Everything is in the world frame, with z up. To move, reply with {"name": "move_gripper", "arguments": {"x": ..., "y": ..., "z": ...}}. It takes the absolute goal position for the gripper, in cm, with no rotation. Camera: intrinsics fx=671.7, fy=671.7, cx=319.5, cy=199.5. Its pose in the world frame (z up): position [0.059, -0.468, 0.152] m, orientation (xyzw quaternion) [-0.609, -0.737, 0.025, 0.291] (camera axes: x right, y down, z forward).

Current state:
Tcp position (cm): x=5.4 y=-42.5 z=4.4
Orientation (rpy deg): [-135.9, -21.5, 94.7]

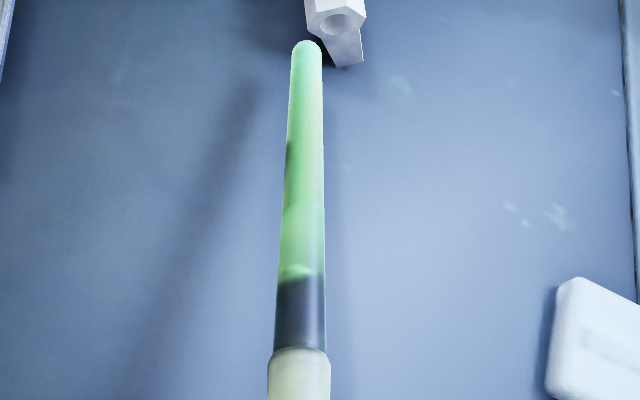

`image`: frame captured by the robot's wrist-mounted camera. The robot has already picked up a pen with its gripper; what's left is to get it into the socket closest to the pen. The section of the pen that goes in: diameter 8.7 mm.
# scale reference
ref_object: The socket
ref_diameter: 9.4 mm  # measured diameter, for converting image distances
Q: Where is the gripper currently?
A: x=5.4 y=-42.5 z=4.4
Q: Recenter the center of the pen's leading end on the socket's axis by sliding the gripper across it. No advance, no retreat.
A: {"name": "move_gripper", "arguments": {"x": 5.2, "y": -41.7, "z": 4.7}}
